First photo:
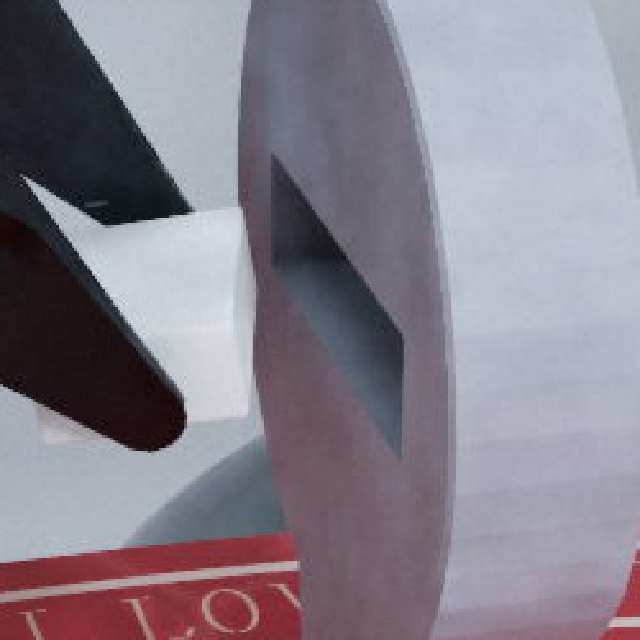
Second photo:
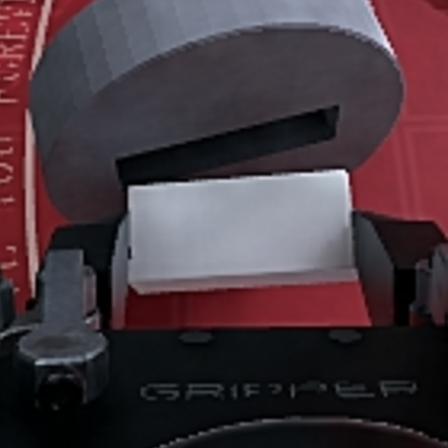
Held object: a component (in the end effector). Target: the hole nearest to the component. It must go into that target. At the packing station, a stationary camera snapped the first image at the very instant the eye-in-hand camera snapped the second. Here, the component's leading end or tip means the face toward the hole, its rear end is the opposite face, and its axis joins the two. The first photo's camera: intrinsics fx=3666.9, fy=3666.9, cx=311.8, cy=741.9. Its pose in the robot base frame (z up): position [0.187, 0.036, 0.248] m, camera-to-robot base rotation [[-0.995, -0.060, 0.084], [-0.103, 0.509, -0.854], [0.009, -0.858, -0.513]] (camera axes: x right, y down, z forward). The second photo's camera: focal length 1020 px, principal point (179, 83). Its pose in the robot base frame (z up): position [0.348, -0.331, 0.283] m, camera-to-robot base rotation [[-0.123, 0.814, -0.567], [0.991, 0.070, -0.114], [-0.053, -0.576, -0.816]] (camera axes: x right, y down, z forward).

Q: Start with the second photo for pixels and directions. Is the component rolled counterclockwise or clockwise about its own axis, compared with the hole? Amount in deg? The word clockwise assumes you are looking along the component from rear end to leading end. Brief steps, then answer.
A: Across its leading end, its midline runs from (132, 193) to (348, 177)
Matched to the hole, that would run from (130, 186) to (347, 183)
So it's rolled about 10° counterclockwise
Final answer: 10 deg counterclockwise
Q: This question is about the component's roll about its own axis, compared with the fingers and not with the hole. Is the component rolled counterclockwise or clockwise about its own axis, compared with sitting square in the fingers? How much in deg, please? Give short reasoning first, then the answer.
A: Across its leading end, its midline runs from (132, 193) to (348, 177)
Square in the fingers, that would run from (130, 187) to (347, 183)
So it's rolled about 10° counterclockwise
Final answer: 10 deg counterclockwise
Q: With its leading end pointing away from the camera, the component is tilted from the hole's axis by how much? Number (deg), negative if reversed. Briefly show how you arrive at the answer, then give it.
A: If it were straight, the component would be seen about 62° from end-on
It's seen about 71° from end-on
Its rear end leans 71 - 62 = 9° farther from the camera, so its leading end points closer to the camera
Final answer: -9
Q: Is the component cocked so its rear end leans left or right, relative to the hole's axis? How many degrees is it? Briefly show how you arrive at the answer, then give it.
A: Leading end at (238, 185)
20 mm back along its center line: (241, 270)
If it were straight, that would be at (264, 262)
The difference has a component of 24.8 px left
At about 4.55 px/mm, that's 24.8 / 4.55 = 5.5 mm
Its rear end leans asin(5.5 / 20) = 16° that way, so its leading end points right
Final answer: 16 deg left
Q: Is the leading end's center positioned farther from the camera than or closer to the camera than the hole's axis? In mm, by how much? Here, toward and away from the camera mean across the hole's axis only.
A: 0.3 mm closer
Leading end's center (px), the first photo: (245, 305)
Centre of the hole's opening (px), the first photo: (333, 300)
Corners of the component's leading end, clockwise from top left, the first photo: (242, 204), (257, 292), (249, 418), (231, 321)
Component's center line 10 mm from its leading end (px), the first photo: (158, 320)
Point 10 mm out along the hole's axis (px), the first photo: (248, 309)
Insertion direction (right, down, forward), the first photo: [0.96, -0.13, 0.24]
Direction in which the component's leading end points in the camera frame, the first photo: [0.99, -0.15, -0.07]
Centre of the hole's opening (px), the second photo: (229, 148)
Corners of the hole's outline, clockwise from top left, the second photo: (114, 159), (340, 104), (335, 138), (120, 191)
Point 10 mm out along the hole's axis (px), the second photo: (241, 184)
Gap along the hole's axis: 10.2 mm
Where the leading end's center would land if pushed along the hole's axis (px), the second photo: (226, 148)
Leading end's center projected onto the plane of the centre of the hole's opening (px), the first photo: (332, 296)
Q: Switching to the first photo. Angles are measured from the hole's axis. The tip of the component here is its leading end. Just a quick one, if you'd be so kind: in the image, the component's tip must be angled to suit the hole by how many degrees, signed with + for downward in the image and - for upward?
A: +3°
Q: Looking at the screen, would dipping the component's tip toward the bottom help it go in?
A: Yes
